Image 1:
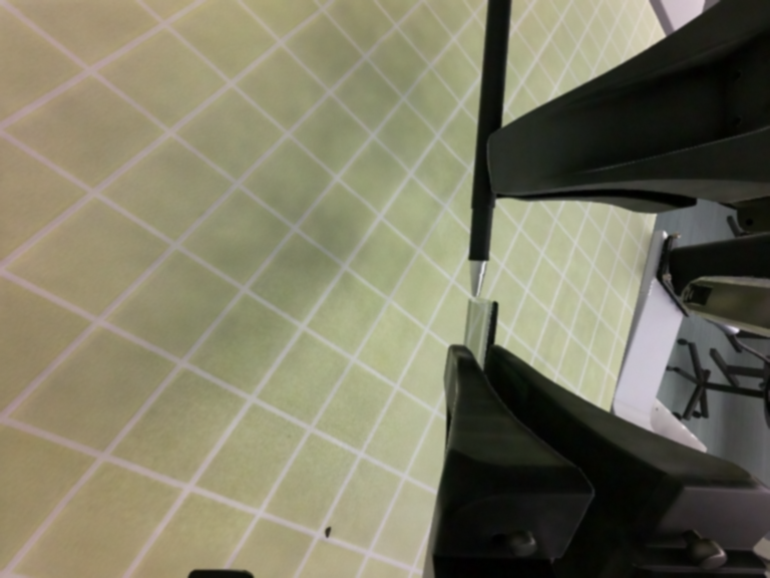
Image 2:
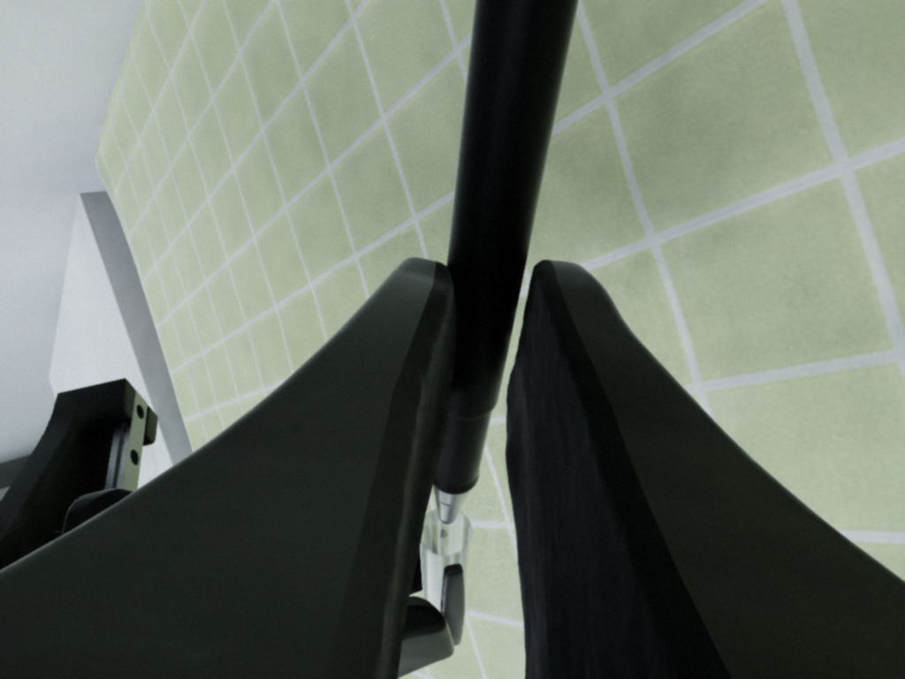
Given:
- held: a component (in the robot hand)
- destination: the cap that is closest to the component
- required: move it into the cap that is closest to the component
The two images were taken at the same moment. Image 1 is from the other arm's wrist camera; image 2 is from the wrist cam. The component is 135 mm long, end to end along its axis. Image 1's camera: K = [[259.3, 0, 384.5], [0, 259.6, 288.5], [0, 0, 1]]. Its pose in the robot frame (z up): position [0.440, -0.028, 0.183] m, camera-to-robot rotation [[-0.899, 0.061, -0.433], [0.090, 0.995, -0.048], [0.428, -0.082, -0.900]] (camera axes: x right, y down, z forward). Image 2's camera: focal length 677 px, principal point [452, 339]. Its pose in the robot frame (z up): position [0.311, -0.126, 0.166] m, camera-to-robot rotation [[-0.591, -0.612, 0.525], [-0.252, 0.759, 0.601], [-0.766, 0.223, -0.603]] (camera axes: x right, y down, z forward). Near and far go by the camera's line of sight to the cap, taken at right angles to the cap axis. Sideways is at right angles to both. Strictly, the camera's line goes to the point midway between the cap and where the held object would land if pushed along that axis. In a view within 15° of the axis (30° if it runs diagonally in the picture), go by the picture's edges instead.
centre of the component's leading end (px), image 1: [475, 296]
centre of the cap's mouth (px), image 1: [480, 300]
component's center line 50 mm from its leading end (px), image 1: [485, 173]
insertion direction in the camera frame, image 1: [-0.04, 0.97, 0.22]
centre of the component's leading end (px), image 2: [446, 517]
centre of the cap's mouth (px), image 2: [445, 531]
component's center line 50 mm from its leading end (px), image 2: [476, 330]
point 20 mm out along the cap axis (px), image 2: [446, 475]
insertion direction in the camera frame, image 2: [-0.01, 0.66, 0.75]
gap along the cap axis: 1.5 mm
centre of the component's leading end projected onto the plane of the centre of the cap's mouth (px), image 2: [446, 520]
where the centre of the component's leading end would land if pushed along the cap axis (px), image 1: [475, 299]

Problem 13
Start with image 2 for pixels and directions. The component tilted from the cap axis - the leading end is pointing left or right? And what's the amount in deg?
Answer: left, 4 deg

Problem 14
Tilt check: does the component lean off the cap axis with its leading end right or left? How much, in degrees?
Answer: left, 4 deg

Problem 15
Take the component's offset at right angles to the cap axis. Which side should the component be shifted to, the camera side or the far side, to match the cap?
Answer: The camera side, 2.1 mm.

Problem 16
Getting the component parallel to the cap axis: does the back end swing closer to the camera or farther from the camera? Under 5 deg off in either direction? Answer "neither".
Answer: neither
